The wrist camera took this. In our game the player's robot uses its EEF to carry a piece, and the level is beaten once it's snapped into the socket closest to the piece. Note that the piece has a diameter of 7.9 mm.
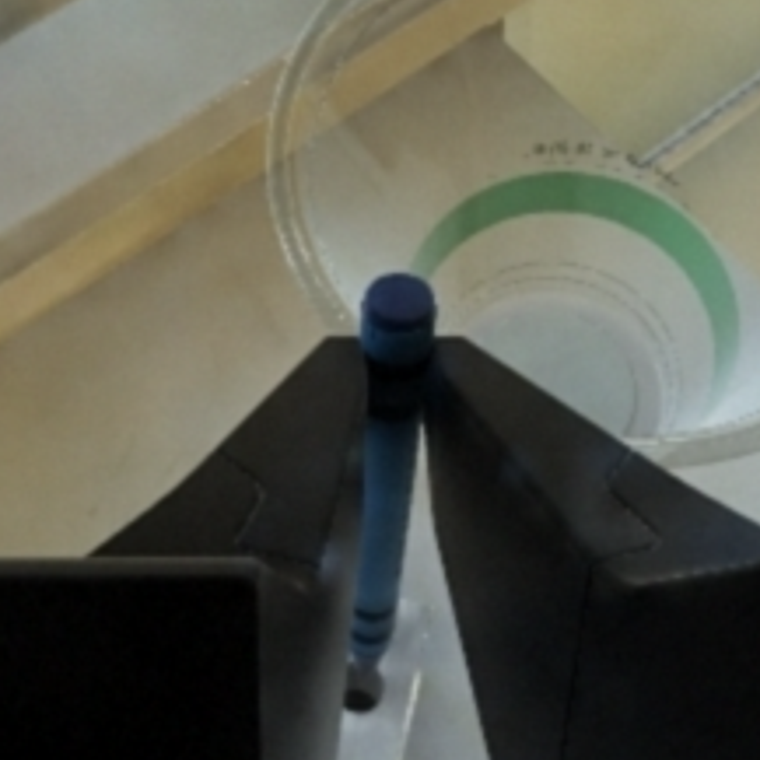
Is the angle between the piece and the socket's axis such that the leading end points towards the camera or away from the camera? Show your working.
If it were straight, the piece would be seen about 21° from end-on
It's seen about 25° from end-on
Its back end leans 25 - 21 = 4° away from the camera, so its leading end points towards the camera
Answer: Towards

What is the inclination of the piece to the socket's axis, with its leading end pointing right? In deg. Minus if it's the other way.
1

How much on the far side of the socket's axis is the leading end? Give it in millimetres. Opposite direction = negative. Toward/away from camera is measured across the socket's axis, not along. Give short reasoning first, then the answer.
Leading end at (365, 666), socket at (358, 686)
Gap along the axis ≈ 7.2 mm
Pushed straight in, it lands at (363, 682)
Its miss has a component of 4.4 px away from the camera
Scale that way ≈ 5.95 px/mm
Offset = 4.4 / 5.95 = 0.7 mm
Answer: 0.7

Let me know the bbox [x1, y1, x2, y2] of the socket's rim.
[332, 660, 384, 713]

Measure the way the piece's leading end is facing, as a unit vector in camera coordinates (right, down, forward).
[-0.03, 0.71, 0.70]
